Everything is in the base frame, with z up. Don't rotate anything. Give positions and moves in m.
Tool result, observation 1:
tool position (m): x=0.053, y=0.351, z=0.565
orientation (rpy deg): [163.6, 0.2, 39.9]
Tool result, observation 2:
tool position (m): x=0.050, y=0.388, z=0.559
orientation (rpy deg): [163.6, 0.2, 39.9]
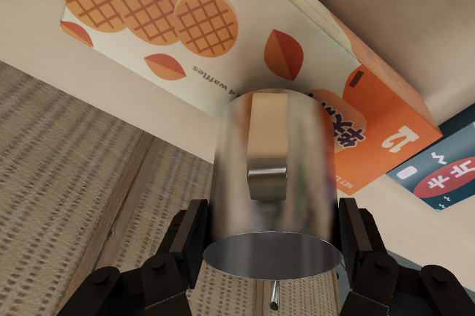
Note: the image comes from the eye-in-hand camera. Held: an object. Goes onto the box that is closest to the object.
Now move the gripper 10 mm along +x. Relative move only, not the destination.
x=0.010, y=0.000, z=0.000
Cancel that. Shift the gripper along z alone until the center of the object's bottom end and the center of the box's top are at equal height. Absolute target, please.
x=0.050, y=0.388, z=0.547
